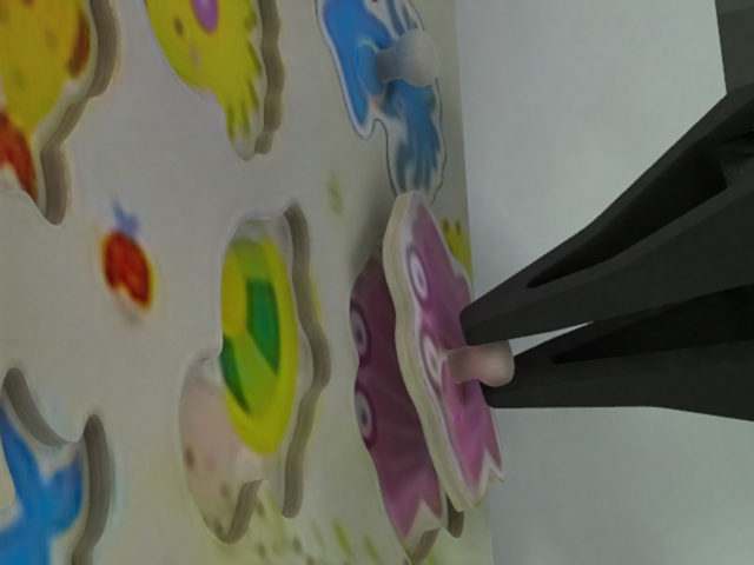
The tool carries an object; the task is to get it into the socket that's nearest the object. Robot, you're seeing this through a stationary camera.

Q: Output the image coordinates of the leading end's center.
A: [435, 354]

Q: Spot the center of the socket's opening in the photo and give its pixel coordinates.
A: [405, 401]

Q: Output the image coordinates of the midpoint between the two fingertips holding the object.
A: [470, 360]

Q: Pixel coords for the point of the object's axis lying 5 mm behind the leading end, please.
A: [458, 348]

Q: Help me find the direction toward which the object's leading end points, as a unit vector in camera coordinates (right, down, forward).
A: [-0.93, 0.25, 0.27]

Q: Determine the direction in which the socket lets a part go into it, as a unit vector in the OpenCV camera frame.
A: [-0.91, 0.20, 0.35]

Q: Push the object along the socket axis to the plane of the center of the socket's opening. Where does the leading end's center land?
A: [400, 362]

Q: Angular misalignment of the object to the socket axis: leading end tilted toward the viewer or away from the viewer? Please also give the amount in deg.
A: 5 degrees toward

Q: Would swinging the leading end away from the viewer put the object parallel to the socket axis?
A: yes

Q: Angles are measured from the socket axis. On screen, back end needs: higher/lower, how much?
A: Lower, 3°

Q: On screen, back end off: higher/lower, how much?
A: Higher, 3°

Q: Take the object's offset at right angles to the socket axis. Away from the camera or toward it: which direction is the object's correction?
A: Toward the camera.

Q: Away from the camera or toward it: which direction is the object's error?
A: Away from the camera.
